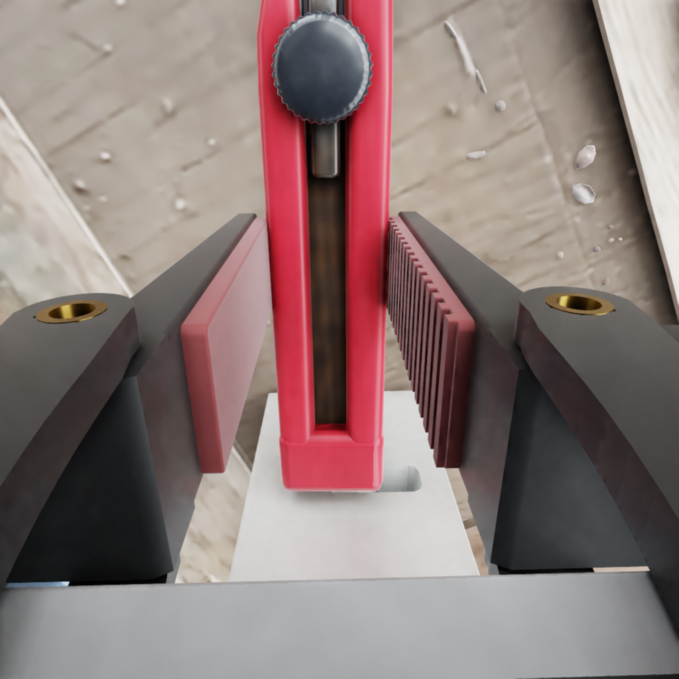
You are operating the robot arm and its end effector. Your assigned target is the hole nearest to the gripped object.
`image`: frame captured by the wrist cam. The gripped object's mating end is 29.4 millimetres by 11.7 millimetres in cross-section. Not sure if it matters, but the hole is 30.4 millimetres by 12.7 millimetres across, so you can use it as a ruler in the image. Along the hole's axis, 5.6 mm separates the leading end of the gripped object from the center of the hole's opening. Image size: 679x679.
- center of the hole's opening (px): (372, 478)
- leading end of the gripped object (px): (332, 482)
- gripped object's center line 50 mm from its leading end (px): (329, 326)
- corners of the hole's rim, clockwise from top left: (324, 466), (417, 465), (423, 491), (324, 493)
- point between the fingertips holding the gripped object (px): (328, 262)
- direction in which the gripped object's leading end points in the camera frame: [0.01, 0.92, 0.39]
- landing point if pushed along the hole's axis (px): (332, 497)

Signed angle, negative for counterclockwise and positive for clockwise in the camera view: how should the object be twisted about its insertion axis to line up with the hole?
-2°

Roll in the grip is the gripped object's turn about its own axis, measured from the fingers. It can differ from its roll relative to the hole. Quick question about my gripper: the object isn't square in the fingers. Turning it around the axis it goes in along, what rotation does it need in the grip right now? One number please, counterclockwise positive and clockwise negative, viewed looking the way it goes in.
3°

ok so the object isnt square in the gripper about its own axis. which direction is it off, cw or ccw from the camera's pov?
cw

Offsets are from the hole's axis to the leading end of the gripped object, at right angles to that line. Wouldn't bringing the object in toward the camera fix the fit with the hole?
No

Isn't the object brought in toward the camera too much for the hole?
Yes

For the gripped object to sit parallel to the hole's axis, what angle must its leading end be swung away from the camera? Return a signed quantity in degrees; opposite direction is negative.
1
